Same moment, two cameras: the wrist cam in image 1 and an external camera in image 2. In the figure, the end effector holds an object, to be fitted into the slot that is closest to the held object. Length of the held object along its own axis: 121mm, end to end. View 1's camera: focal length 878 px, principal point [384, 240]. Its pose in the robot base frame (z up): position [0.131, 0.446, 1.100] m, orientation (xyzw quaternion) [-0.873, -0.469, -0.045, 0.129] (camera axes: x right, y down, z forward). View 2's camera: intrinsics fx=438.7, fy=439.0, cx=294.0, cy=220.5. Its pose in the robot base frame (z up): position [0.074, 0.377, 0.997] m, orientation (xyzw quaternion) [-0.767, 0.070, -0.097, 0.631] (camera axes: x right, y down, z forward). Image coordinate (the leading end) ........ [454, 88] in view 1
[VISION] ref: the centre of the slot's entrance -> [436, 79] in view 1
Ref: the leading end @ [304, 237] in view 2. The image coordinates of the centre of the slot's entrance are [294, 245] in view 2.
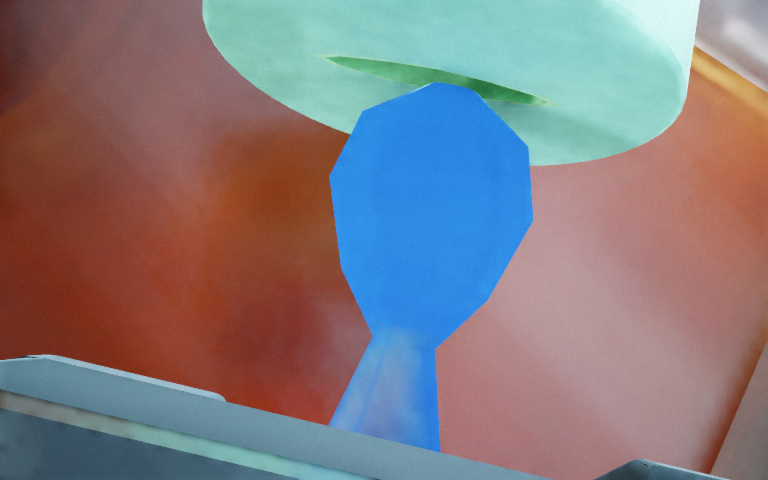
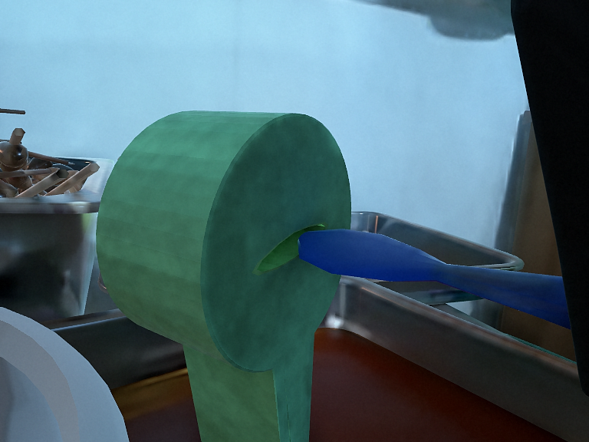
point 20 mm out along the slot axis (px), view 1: [412, 190]
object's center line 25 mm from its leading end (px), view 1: [423, 232]
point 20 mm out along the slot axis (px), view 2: [352, 257]
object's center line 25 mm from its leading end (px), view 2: [377, 255]
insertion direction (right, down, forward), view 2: [-0.83, -0.15, 0.53]
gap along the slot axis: 1.7 mm
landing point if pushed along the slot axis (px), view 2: [300, 236]
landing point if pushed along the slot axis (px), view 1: [456, 79]

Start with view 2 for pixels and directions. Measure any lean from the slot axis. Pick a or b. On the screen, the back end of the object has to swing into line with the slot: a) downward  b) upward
b

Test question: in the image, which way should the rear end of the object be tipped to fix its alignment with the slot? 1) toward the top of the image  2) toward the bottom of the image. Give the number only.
1

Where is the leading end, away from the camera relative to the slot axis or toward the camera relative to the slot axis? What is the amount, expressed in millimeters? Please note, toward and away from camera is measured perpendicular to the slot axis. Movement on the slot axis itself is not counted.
2.1 mm away

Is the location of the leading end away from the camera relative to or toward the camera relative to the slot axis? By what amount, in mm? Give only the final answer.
2.1 mm away

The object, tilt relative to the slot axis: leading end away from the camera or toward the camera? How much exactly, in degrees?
1° toward
